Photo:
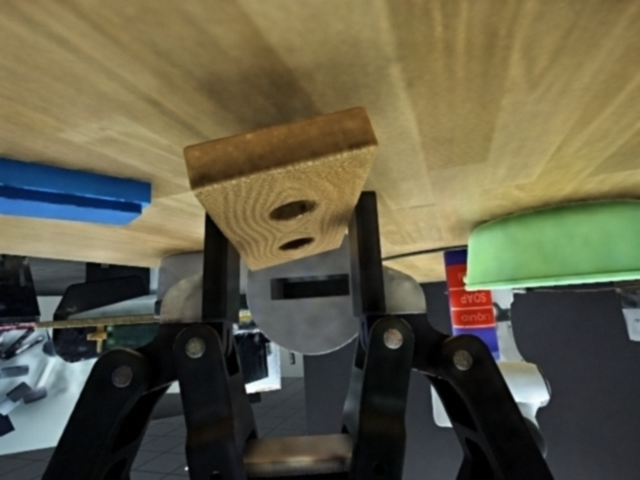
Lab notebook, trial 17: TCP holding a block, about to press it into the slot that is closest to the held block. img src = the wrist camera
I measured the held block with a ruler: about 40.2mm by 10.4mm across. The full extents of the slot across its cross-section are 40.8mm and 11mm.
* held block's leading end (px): (293, 248)
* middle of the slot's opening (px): (310, 286)
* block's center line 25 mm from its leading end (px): (291, 232)
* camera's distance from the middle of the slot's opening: 19.0 cm
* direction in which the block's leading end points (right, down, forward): [-0.04, 0.26, 0.96]
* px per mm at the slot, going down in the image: 2.0

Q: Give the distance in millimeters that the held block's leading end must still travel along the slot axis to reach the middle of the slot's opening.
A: Hard to tell from nearly end-on: probably 21 to 41 mm. A side view would settle it.
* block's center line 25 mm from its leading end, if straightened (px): (284, 238)
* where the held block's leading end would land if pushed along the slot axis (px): (301, 257)
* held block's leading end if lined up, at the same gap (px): (303, 283)

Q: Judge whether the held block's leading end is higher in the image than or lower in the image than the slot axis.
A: higher

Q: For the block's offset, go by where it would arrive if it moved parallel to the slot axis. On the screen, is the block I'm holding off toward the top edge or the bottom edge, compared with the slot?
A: top

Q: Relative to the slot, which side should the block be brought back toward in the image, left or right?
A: Right

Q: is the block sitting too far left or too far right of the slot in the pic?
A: too far left

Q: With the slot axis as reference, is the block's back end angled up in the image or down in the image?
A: up

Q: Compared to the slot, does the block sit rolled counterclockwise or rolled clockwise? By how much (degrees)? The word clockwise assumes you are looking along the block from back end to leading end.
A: 13 deg counterclockwise

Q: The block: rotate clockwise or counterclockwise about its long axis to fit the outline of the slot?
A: clockwise

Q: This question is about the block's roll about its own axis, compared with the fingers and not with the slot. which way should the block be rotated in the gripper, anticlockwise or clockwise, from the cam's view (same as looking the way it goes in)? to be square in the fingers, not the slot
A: clockwise

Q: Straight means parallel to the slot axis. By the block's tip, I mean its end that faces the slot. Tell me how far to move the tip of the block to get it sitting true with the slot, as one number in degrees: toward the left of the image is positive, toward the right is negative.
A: -6°

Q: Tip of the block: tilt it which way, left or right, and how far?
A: 6° to the right
